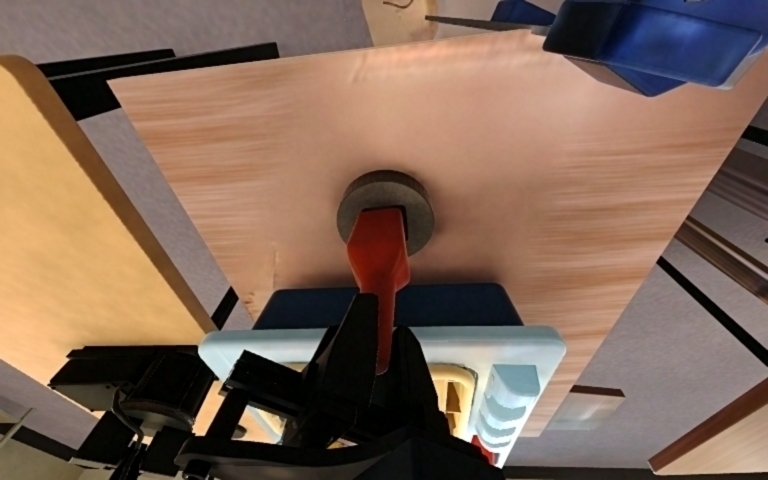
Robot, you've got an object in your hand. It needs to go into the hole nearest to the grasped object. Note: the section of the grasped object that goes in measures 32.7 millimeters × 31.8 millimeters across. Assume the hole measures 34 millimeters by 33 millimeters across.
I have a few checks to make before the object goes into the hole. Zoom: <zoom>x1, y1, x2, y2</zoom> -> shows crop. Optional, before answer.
<zoom>300, 180, 450, 330</zoom>
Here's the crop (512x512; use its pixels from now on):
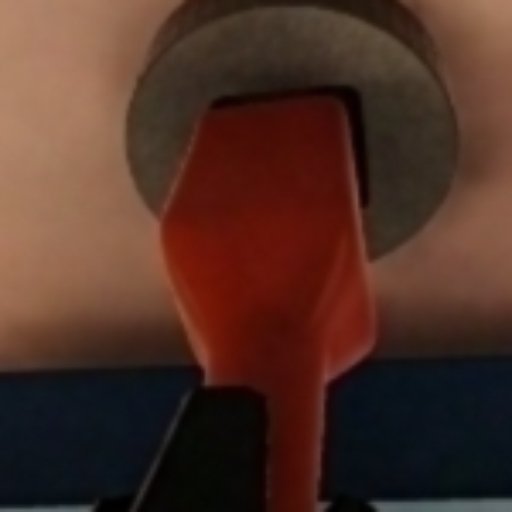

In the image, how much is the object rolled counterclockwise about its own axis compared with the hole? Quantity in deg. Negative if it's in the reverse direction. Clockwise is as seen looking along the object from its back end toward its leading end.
+2.3

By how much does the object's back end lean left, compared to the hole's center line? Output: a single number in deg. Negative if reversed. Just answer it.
-0.1

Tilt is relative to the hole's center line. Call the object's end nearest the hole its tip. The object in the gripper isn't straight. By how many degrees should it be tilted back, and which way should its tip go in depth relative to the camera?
3.5°, tip toward the camera

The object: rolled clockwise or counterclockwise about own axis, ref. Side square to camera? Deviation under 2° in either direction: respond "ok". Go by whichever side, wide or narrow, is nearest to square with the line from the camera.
Counterclockwise

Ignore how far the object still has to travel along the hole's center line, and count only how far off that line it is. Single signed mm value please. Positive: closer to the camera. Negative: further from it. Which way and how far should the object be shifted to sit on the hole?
-2.9

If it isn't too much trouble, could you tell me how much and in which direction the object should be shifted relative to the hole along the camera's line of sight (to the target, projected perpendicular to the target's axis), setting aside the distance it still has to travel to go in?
2.9 mm away from the camera
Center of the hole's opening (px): [290, 156]
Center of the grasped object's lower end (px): [279, 167]
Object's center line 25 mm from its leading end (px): [274, 237]
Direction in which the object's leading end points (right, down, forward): [0.03, -0.56, 0.83]
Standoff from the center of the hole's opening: 8.6 mm
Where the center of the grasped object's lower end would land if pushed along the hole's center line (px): [281, 144]
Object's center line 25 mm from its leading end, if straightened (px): [273, 244]
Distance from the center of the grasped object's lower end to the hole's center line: 3.7 mm
